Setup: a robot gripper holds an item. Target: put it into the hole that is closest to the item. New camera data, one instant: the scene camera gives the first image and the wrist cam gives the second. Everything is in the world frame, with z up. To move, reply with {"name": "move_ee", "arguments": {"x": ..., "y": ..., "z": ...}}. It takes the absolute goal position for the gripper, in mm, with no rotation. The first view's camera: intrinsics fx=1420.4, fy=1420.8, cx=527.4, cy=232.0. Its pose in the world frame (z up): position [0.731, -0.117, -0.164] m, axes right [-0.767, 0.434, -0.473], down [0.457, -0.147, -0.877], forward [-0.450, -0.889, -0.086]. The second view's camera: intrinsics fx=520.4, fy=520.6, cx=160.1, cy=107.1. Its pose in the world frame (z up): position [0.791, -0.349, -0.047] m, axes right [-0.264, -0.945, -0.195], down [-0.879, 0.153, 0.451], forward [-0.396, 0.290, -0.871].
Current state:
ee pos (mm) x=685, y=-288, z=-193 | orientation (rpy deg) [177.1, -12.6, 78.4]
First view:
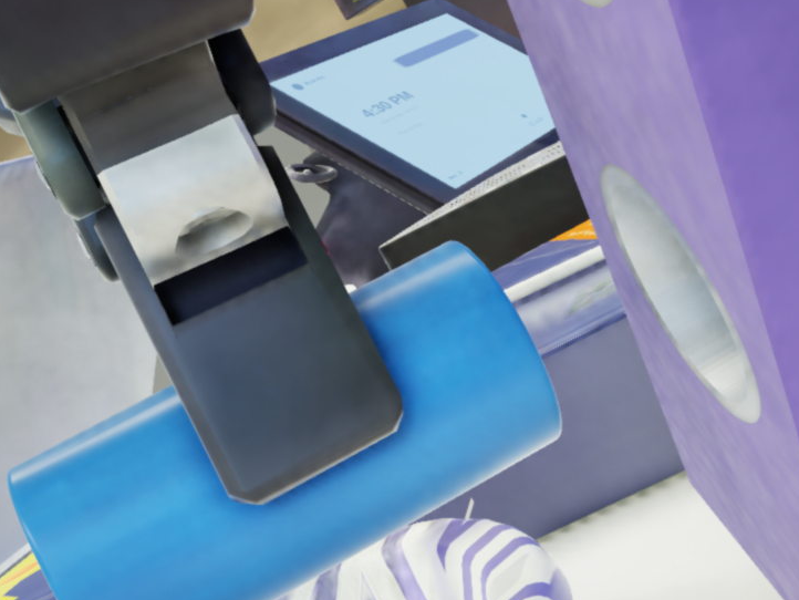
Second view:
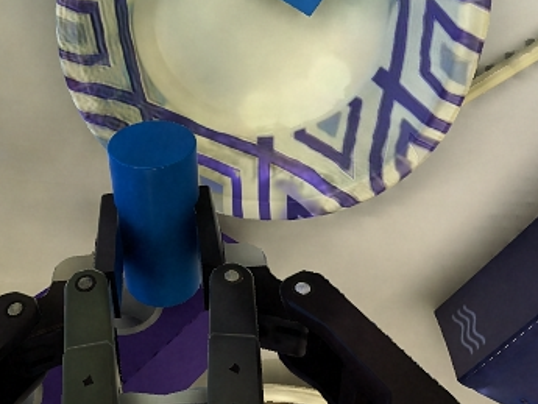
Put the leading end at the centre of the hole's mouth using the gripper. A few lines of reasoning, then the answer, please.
Now at x=685, y=-288, z=-193
Move by x=-13, y=22, z=-3
x: 685 - 13 = 672
y: -288 + 22 = -266
z: -193 - 3 = -196
Answer: {"name": "move_ee", "arguments": {"x": 672, "y": -266, "z": -196}}
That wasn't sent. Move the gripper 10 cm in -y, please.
{"name": "move_ee", "arguments": {"x": 685, "y": -388, "z": -193}}
